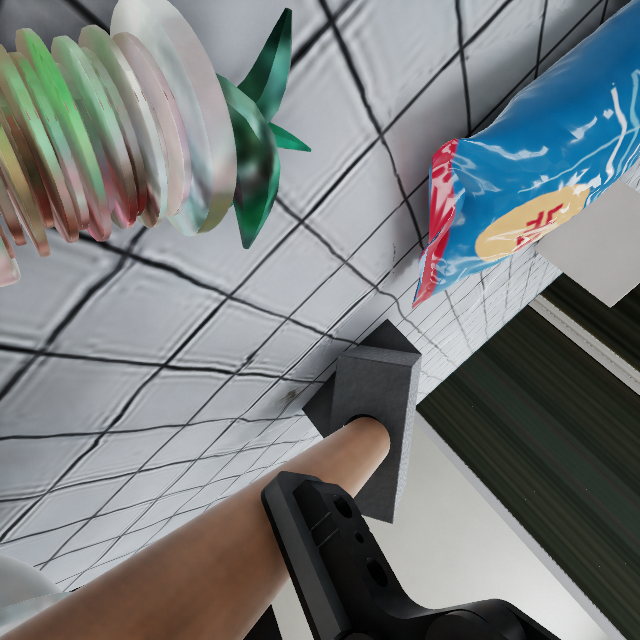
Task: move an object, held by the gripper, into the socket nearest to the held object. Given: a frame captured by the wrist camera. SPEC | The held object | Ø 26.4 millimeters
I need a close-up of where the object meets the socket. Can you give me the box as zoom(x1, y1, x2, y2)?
zoom(320, 400, 460, 540)
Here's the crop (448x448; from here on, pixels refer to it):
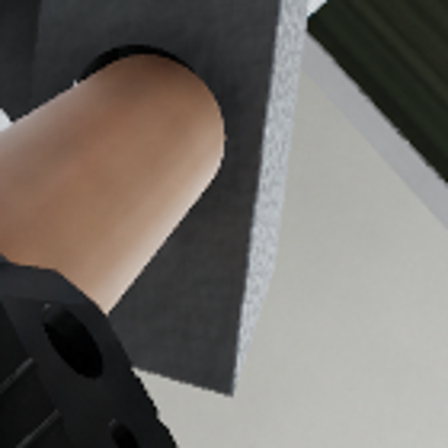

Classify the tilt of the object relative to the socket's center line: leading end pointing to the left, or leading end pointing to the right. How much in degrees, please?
Right, 0.7°

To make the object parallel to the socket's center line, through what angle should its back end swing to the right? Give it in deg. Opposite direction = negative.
0.7

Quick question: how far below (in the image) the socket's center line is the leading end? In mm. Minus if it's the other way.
0.0

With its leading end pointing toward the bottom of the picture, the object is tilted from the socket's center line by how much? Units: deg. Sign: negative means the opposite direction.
6.1
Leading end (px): [150, 129]
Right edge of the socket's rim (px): [217, 128]
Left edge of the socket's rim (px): [69, 111]
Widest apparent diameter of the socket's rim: 156 px
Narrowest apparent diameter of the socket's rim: 139 px
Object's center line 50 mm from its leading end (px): [66, 204]
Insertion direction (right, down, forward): [0.33, -0.04, 0.94]
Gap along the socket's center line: 4.9 mm
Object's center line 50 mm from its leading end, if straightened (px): [70, 243]
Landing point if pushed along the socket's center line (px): [156, 121]
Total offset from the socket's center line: 2.7 mm
